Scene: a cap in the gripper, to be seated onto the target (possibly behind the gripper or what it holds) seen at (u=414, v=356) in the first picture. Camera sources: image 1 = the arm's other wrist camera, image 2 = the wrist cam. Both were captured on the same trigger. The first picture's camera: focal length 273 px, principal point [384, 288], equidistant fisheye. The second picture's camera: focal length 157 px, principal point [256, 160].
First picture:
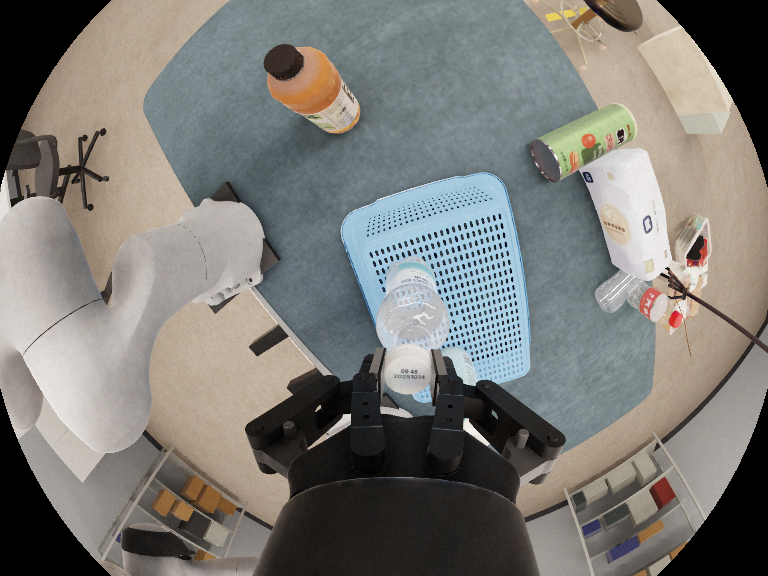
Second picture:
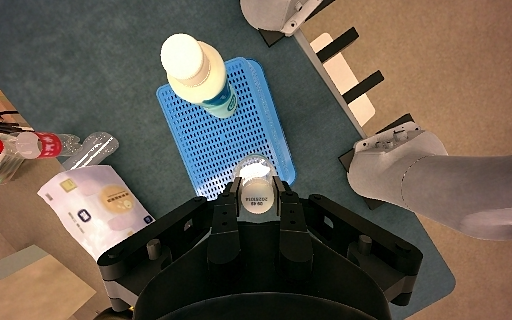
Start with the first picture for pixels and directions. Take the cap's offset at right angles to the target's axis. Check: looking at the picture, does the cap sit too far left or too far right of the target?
Too far left
